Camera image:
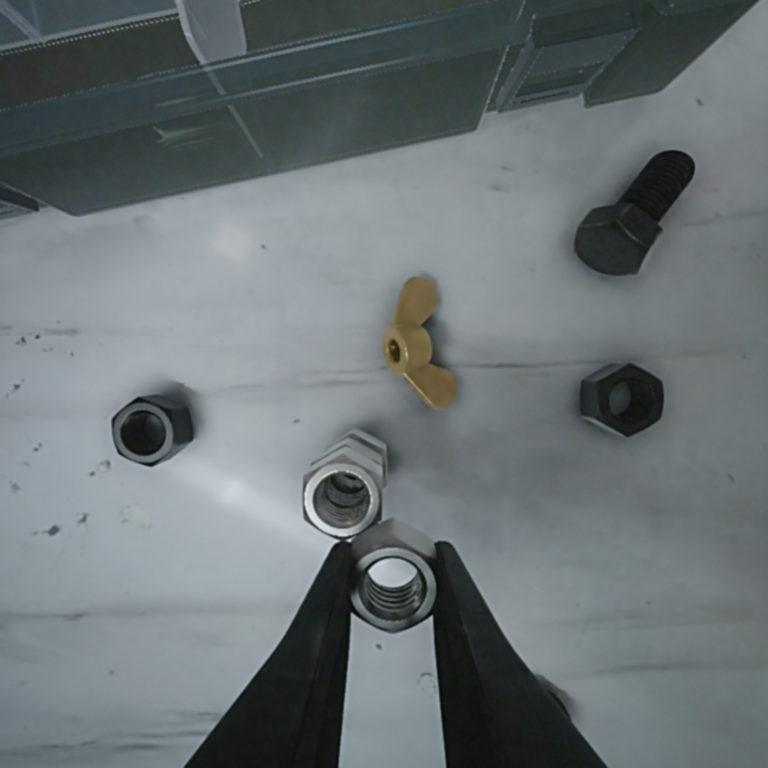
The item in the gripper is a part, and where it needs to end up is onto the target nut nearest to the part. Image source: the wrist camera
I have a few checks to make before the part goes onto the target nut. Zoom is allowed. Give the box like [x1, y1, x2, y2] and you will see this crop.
[250, 400, 590, 740]
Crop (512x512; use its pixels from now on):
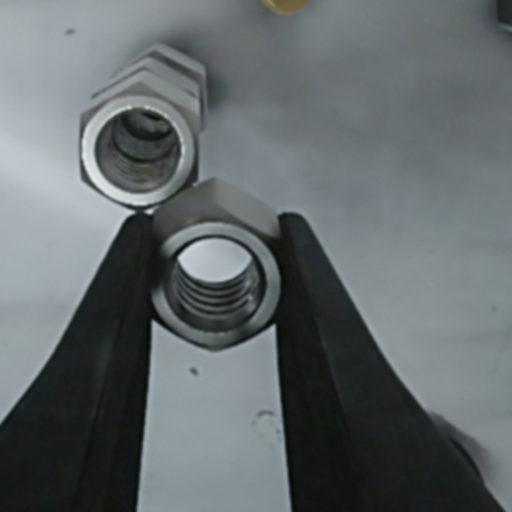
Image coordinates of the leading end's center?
(215, 241)
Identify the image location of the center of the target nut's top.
(137, 150)
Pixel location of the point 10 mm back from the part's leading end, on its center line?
(214, 276)
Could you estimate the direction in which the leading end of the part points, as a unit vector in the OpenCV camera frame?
[0.03, -0.10, 1.00]
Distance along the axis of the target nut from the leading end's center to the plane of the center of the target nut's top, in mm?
4.2 mm
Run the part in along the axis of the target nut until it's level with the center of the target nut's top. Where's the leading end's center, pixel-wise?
(214, 229)
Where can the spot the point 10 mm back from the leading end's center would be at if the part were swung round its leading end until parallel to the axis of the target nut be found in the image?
(215, 274)
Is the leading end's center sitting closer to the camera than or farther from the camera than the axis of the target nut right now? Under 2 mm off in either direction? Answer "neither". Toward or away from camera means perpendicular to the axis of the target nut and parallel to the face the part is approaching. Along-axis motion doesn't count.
Farther
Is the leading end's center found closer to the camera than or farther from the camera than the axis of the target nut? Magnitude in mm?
Farther, 13.3 mm
